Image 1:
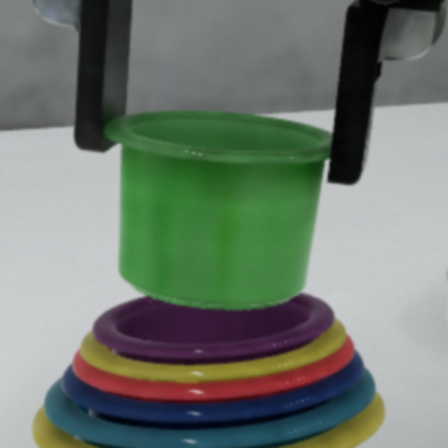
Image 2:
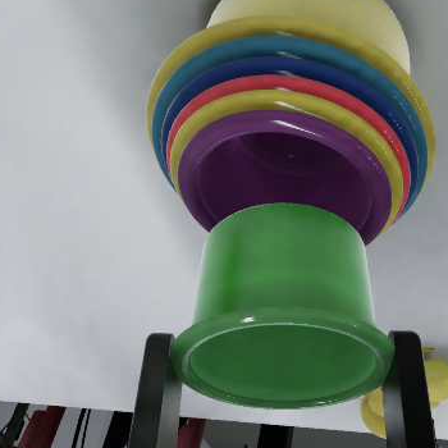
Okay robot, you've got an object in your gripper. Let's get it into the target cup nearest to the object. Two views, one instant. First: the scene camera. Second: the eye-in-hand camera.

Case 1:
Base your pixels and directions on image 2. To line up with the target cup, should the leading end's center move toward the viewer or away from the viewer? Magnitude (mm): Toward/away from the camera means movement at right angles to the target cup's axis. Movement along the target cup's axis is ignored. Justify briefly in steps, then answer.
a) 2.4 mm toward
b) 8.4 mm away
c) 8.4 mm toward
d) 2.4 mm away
Image 2: leading end at (284, 250), target cup at (282, 203)
Image 1: leading end at (210, 285), target cup at (212, 313)
Let g be the gap along the axis, d the offset away from image 2's camera, and s the offset to the right in image 2
s ≈ 3.0 mm
In image 2 it looks 12.5 mm out along the axis: 0.76 g + 0.65 d - 0.01 s = 12.5
In image 1 it looks 6.7 mm out along the axis: 0.97 g - 0.25 d - 0.09 s = 6.7
Solving: g = 9.3 mm, d = 8.4 mm
So: c
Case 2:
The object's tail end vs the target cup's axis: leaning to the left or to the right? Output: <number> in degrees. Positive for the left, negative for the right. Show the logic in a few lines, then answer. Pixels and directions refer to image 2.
Leading end at (284, 250)
30 mm back along its center line: (283, 347)
If it were straight, that would be at (266, 345)
The difference has a component of 16.8 px to the right
At about 3.99 px/mm, that's 16.8 / 3.99 = 4.2 mm
Its tail end leans asin(4.2 / 30) = 8° that way, so its leading end points to the left
So: -8
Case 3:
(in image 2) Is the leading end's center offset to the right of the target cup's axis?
Yes
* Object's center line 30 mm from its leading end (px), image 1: (222, 159)
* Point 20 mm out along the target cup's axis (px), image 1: (207, 233)
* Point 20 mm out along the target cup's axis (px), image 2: (270, 262)
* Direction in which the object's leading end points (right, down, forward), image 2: [0.00, -0.85, 0.53]
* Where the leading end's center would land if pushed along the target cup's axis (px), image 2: (289, 224)
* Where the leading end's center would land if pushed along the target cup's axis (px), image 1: (213, 323)
